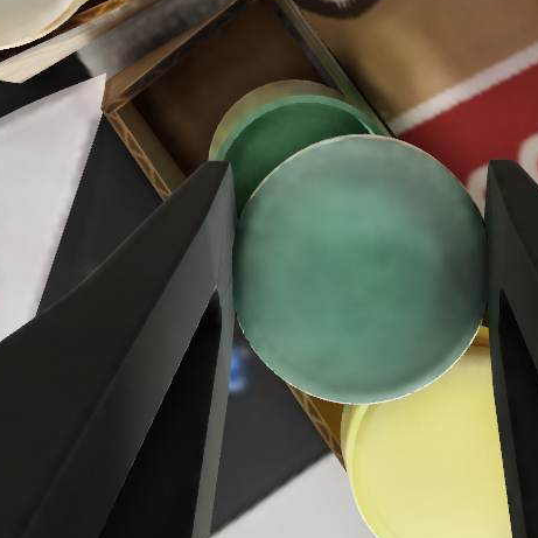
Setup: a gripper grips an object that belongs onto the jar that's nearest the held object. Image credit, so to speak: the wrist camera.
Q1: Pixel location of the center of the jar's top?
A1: (306, 190)
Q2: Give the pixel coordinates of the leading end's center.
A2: (361, 258)
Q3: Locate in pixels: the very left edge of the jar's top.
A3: (208, 193)
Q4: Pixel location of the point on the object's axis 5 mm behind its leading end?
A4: (361, 264)
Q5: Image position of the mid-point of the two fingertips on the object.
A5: (360, 199)
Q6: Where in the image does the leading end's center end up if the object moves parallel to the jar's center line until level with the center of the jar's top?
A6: (352, 243)
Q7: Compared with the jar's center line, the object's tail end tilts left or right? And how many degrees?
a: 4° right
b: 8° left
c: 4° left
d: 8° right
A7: b
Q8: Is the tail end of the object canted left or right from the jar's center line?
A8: Left
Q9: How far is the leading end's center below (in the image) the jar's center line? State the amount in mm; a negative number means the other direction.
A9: 7
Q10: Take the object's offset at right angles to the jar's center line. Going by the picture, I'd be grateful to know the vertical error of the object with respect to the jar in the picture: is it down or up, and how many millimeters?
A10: Down, 7 mm
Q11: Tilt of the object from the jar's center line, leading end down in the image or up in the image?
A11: Down
